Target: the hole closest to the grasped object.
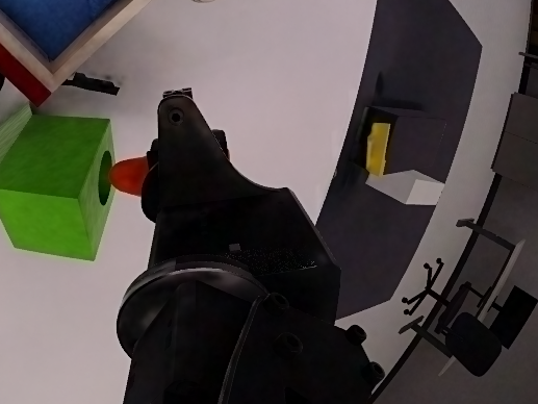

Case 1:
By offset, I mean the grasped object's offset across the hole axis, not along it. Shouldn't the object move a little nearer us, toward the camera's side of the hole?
No
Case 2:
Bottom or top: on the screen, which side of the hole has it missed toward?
top
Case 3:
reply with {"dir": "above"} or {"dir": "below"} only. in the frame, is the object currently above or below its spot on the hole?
{"dir": "above"}
